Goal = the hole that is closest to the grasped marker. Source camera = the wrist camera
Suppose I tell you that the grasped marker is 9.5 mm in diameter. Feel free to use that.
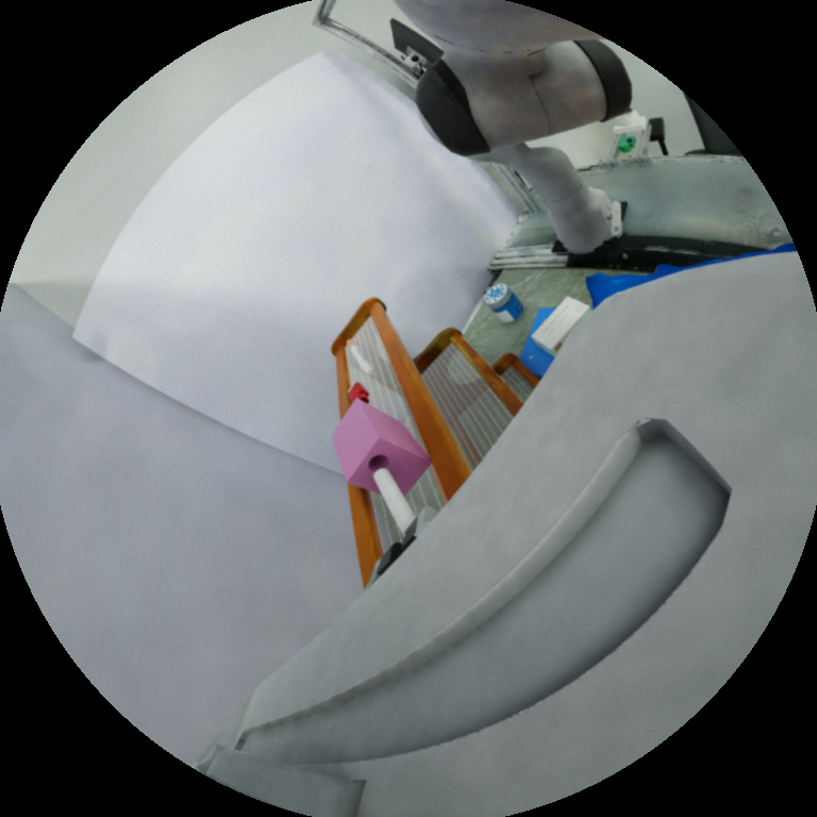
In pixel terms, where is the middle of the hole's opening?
x=378, y=463

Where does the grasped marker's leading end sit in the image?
x=381, y=474

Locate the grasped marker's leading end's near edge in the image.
x=378, y=469

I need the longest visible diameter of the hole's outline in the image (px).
21 px

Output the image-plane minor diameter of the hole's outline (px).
16 px

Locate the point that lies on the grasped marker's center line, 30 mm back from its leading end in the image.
x=400, y=510

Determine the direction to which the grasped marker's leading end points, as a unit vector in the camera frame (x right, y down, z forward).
[-0.39, -0.42, 0.82]

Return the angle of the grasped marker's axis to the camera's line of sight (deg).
43°

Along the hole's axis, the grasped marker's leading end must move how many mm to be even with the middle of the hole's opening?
6.8 mm

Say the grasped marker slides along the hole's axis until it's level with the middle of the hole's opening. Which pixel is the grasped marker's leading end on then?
x=377, y=468

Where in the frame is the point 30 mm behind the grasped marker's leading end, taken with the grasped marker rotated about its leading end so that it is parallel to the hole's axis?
x=400, y=510

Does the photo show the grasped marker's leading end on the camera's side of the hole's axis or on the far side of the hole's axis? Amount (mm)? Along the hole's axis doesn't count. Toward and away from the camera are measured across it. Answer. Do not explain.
Far side, 2.9 mm

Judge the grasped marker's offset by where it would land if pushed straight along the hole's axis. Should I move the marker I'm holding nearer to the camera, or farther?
I should move it nearer.
